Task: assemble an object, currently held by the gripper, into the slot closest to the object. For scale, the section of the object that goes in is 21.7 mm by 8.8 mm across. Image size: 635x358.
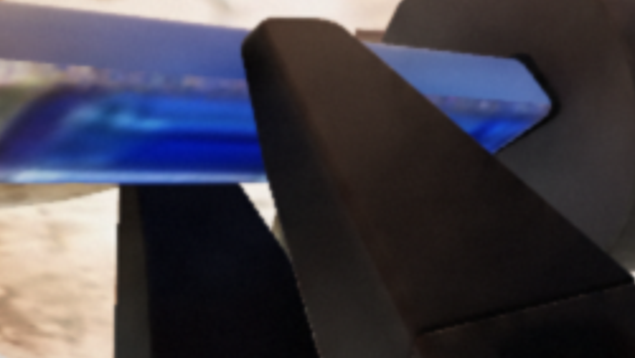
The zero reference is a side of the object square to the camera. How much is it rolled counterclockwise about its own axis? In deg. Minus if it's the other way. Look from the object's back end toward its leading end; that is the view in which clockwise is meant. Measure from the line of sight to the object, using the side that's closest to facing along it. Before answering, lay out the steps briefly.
Across its leading end, its midline runs from (473, 95) to (500, 153)
Square to the camera, that would run from (487, 90) to (486, 157)
So it's rolled about 32° counterclockwise
=> 32

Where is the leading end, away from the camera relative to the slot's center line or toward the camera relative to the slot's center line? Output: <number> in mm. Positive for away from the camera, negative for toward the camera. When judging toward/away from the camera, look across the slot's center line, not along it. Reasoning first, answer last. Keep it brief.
Leading end at (486, 123), slot at (486, 116)
Gap along the axis ≈ 2.1 mm
Pushed straight in, it lands at (497, 122)
Its miss has a component of 10.5 px toward the camera
Scale that way ≈ 5.96 px/mm
Offset = 10.5 / 5.96 = 1.8 mm
=> -1.8

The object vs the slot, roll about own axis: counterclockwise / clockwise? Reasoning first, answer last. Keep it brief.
Across its leading end, its midline runs from (473, 95) to (500, 153)
Matched to the slot, that would run from (475, 93) to (498, 154)
So it's rolled about 4° counterclockwise
=> Counterclockwise

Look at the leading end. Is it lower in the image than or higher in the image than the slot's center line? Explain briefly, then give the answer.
Leading end at (486, 123), slot at (486, 116)
Gap along the axis ≈ 2.1 mm
Pushed straight in, it lands at (497, 122)
Its miss has a component of 7.6 px down in the image
Scale that way ≈ 7.8 px/mm
Offset = 7.6 / 7.8 = 1.0 mm
=> Lower

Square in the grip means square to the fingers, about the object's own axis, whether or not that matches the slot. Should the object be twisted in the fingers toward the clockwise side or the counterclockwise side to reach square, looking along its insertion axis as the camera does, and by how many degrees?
the clockwise side, 2 degrees

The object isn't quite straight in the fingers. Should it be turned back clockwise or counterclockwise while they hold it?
It should be turned back clockwise, 2 degrees.

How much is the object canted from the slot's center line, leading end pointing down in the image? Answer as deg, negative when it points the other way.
5

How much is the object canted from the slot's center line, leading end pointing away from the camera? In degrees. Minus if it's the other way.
1

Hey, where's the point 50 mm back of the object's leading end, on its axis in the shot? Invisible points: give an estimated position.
(150, 105)

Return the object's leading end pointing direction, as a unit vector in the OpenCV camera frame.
[0.82, 0.12, 0.56]

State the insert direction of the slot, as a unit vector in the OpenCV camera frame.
[0.83, 0.03, 0.56]

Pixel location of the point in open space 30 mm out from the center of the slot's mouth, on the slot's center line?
(306, 127)

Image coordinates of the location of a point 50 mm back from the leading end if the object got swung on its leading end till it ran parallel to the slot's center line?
(144, 147)

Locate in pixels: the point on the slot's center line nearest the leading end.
(475, 116)
